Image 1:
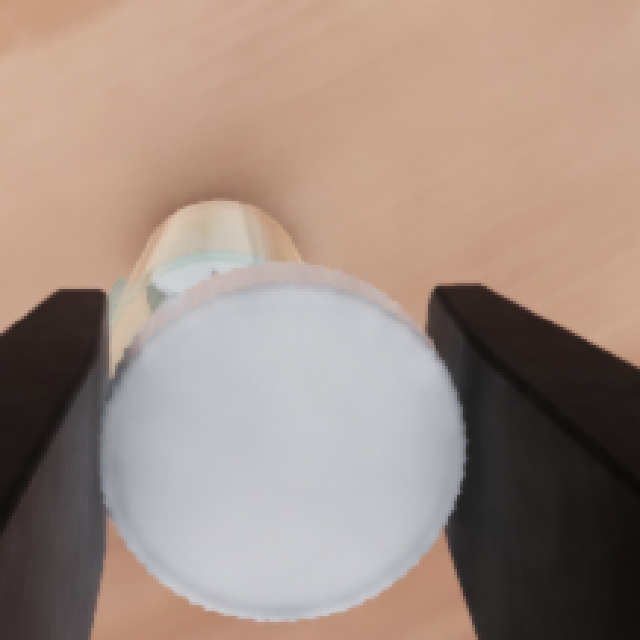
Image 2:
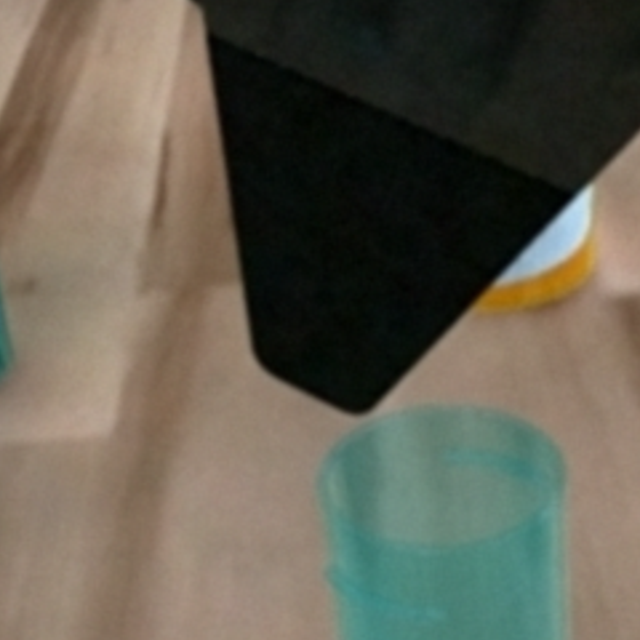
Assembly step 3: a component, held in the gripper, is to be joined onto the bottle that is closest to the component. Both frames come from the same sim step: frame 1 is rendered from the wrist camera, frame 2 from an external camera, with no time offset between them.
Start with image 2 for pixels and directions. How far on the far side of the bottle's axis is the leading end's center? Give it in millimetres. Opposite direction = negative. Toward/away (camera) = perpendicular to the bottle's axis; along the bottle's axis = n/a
4.4
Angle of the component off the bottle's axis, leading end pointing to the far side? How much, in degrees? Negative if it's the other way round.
1.1
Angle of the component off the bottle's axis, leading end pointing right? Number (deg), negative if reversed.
-4.7
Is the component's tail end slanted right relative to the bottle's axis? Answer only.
Yes
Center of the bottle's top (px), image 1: x=219, y=373
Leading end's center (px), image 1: x=278, y=430
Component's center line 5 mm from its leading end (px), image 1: x=282, y=453
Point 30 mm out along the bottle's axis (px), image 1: x=218, y=461
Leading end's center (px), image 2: x=436, y=216
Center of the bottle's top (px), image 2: x=440, y=473
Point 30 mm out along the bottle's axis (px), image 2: x=418, y=177
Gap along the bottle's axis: 24.0 mm
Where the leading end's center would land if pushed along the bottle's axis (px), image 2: x=452, y=444
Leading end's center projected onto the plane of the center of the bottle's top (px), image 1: x=268, y=365
